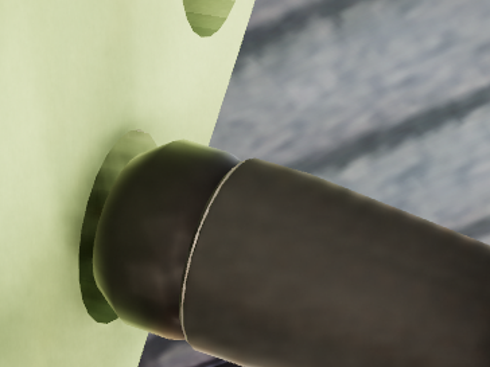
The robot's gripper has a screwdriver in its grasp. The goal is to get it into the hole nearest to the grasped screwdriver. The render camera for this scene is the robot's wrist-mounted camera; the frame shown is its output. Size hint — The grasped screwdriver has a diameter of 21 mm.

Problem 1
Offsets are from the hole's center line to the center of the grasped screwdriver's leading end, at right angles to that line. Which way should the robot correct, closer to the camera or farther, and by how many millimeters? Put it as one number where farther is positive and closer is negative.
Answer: +6.4 mm

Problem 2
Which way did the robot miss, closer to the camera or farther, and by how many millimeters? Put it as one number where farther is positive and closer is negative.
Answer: -6.4 mm

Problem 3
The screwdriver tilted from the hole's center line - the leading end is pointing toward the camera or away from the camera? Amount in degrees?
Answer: 0 deg

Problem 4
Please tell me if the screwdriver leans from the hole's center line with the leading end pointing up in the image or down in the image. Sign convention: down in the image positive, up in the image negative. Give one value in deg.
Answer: -5

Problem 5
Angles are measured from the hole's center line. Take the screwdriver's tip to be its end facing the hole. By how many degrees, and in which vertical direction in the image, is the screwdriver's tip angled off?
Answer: 5° up

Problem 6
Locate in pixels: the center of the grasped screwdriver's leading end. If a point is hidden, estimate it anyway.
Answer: (116, 219)

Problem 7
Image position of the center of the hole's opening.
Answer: (123, 227)

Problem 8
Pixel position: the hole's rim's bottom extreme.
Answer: (103, 324)

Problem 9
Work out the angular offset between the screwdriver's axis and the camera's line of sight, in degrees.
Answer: 67 deg

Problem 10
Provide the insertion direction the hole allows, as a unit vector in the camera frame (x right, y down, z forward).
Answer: [-0.93, -0.20, 0.32]

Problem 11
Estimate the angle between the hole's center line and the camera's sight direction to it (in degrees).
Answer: 68 deg

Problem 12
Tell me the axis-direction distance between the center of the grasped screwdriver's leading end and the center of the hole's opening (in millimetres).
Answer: 1.7 mm

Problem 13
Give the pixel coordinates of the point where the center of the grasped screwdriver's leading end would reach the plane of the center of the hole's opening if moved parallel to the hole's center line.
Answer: (102, 216)

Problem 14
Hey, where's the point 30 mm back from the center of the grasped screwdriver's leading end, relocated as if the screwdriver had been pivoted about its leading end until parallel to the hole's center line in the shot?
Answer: (383, 274)

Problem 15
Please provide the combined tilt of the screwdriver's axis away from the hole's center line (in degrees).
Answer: 5 deg
